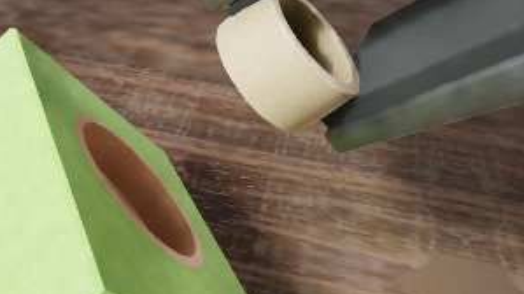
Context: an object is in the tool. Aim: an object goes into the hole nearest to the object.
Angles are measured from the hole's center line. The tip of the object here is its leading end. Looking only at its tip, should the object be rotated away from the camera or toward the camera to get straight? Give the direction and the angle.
Toward the camera, 23.4°

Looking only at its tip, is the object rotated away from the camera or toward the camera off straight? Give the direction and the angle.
Away from the camera, 23.4°

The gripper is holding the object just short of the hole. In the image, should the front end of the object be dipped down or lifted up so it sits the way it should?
down

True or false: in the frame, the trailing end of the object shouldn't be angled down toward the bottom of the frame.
True

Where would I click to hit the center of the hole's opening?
[139, 185]

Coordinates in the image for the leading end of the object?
[261, 75]

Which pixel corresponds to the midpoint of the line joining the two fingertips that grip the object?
[309, 24]

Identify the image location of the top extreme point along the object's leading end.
[221, 23]

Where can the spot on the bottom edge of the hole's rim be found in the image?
[195, 252]

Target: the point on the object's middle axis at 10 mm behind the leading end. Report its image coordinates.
[311, 39]

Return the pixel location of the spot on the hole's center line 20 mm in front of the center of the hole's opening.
[235, 99]

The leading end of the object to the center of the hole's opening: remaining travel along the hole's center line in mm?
25.4 mm

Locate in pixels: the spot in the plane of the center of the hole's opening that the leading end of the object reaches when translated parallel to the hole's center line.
[141, 183]

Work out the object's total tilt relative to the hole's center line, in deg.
24.0°
